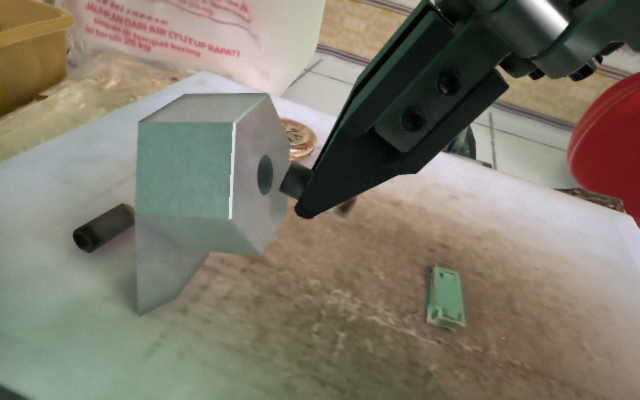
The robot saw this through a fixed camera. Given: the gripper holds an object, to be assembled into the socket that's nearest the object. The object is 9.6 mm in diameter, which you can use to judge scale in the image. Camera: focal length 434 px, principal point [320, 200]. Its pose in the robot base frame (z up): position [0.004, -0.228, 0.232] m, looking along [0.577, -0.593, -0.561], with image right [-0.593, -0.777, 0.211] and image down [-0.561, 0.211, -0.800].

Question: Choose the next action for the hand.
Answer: Tilt the object's back end 23 deg toward the top of the picture and 21 deg toward the viewer, pivoting on its leading end. Then slide it straight in.
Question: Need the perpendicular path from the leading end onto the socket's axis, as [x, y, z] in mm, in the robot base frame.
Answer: [-0.2, 0.2, 0.1]
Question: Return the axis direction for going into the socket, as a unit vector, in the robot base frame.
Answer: [0.75, 0.58, -0.31]
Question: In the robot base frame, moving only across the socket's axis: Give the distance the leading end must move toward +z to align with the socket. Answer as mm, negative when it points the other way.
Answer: 0.1
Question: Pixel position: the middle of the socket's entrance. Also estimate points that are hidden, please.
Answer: [265, 175]
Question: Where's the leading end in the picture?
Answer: [285, 175]
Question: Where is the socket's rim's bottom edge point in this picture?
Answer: [264, 195]
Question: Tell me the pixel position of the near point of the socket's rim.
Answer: [257, 174]
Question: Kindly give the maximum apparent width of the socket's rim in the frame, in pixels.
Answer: 40
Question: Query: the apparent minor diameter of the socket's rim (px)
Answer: 16
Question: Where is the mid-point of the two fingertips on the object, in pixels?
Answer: [300, 209]
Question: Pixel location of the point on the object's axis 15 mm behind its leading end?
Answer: [333, 198]
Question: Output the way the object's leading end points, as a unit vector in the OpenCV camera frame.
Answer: [-0.90, -0.43, -0.12]
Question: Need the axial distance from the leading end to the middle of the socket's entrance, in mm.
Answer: 5.9
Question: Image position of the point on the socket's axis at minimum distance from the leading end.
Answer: [284, 175]
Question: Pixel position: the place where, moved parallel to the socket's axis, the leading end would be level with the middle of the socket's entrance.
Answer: [265, 174]
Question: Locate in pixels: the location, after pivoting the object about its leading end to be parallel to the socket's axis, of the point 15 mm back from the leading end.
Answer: [337, 177]
